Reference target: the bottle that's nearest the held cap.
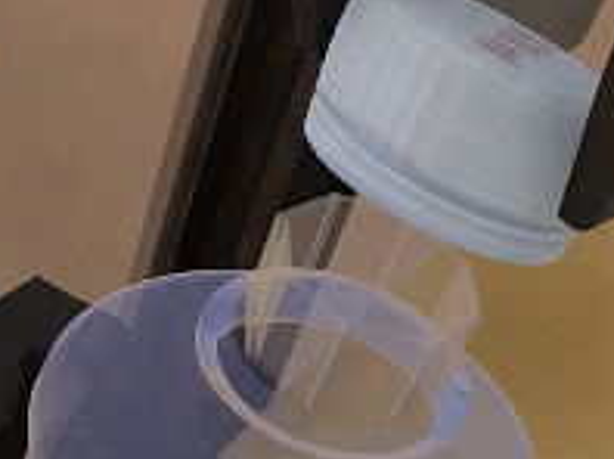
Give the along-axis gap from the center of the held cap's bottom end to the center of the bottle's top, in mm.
16.2
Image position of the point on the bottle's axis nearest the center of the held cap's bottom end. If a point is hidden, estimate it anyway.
[428, 163]
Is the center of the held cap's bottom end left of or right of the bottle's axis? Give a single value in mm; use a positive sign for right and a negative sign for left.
2.1
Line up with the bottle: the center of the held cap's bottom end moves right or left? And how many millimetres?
2.1 mm left
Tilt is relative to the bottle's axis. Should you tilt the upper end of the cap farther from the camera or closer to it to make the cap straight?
closer
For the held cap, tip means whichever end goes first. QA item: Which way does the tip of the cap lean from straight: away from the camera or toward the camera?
The tip leans 14° toward the camera.
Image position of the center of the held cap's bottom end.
[437, 188]
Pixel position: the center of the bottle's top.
[381, 265]
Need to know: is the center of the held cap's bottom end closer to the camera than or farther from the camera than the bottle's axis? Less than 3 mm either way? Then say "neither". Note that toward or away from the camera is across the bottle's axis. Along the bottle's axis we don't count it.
closer
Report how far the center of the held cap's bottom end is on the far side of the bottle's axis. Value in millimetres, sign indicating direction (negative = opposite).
-4.3
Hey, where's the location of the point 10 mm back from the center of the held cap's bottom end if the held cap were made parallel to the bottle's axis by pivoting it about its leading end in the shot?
[470, 117]
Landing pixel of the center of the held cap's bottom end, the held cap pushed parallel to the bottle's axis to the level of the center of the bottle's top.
[388, 291]
